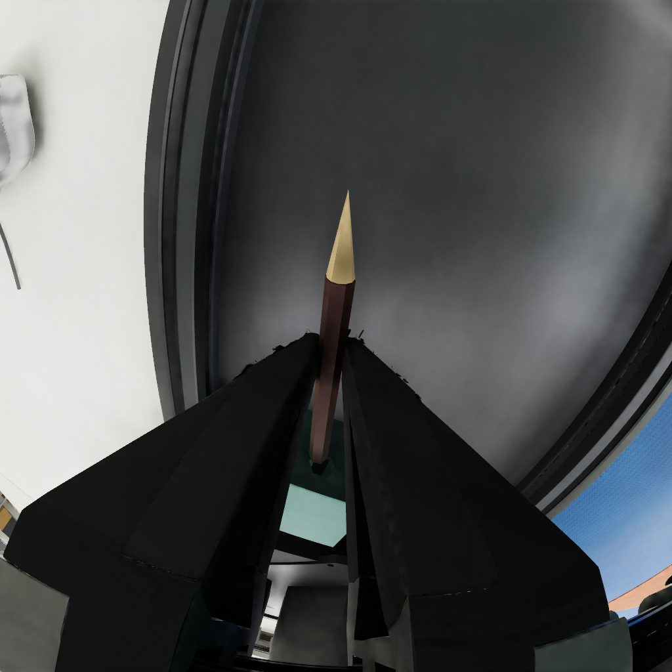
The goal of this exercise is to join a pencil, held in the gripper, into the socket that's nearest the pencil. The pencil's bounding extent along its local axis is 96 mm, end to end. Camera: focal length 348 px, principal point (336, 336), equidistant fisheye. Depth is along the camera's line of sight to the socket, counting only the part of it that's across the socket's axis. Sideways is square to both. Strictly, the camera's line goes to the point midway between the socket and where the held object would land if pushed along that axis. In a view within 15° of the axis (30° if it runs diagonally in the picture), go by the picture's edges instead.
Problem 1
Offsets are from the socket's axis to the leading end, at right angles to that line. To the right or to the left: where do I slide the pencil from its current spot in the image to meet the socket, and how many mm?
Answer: To the right, 3 mm

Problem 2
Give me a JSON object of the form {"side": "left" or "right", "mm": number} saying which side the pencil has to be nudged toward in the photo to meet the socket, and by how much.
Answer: {"side": "right", "mm": 3}

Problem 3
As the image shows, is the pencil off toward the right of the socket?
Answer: No

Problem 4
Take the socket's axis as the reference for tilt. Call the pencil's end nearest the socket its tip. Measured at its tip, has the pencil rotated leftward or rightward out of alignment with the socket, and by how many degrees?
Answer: Rightward, 10°

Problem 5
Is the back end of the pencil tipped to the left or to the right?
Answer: left

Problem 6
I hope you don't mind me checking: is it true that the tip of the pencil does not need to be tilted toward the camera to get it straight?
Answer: No

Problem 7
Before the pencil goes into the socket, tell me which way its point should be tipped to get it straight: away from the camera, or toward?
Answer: Toward

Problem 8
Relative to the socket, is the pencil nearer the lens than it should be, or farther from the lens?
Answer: Farther
